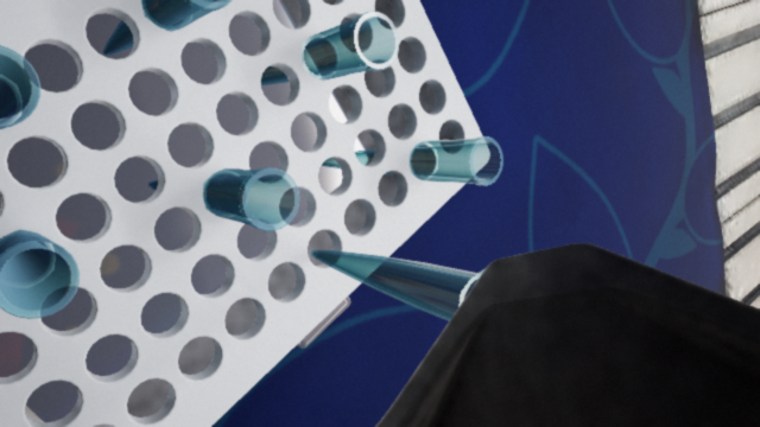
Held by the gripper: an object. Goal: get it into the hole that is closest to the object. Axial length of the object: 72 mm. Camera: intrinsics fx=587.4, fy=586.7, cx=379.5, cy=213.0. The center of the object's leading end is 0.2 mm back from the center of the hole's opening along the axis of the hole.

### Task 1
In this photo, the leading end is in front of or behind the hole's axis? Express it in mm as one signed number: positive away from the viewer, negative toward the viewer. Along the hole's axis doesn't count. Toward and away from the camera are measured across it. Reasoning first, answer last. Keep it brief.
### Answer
Leading end at [314, 253], hole at [325, 248]
Gap along the axis ≈ 0.2 mm
Pushed straight in, it lands at [314, 253]
Its miss has a component of 9.7 px toward the viewer
Scale that way ≈ 4.29 px/mm
Offset = 9.7 / 4.29 = 2.3 mm
Final answer: -2.3
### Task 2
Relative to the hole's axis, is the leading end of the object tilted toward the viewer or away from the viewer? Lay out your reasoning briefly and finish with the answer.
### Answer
If it were straight, the object would be seen about 30° from end-on
It's seen about 25° from end-on
Its tail end leans 30 - 25 = 5° toward the viewer, so its leading end points away from the viewer
Final answer: Away
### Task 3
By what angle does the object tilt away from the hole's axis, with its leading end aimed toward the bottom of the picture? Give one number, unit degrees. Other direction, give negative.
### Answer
-2
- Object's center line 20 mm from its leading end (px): [362, 267]
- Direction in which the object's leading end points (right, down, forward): [-0.50, -0.06, 0.86]
